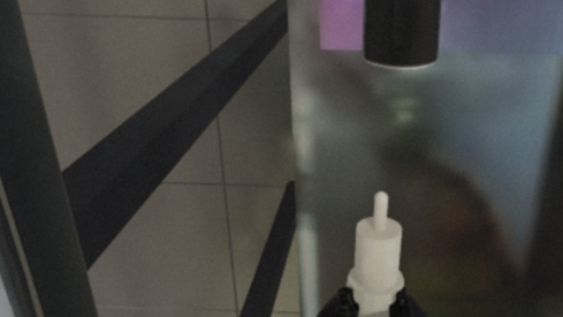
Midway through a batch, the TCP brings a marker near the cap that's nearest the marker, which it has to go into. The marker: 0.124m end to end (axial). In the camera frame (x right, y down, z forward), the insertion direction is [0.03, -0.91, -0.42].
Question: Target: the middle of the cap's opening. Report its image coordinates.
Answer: (400, 59)
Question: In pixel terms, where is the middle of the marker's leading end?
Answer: (381, 192)
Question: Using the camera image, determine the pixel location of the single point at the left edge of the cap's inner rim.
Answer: (368, 58)
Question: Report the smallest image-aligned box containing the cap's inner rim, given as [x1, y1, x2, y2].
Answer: [368, 51, 431, 68]
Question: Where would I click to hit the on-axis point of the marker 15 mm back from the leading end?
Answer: (376, 271)
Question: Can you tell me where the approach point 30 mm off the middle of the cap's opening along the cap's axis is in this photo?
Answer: (392, 241)
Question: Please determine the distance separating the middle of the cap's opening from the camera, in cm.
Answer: 7.4 cm
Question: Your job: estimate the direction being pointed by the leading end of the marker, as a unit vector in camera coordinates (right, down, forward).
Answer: [0.06, -0.92, -0.39]
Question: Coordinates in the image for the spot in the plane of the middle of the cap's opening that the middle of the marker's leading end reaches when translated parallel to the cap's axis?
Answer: (385, 55)
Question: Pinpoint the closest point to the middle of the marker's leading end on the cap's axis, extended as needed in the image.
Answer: (394, 198)
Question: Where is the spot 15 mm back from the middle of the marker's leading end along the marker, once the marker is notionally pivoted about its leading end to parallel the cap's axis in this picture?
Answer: (379, 269)
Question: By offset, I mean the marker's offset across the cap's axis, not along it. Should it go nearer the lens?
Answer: Yes
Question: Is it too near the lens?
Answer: No
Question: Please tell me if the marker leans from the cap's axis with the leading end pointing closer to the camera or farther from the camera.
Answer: farther
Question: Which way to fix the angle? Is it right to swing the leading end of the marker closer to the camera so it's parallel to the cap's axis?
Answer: yes
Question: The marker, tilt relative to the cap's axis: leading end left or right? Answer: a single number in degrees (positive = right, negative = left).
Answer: 1.8
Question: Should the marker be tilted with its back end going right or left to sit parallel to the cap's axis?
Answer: right
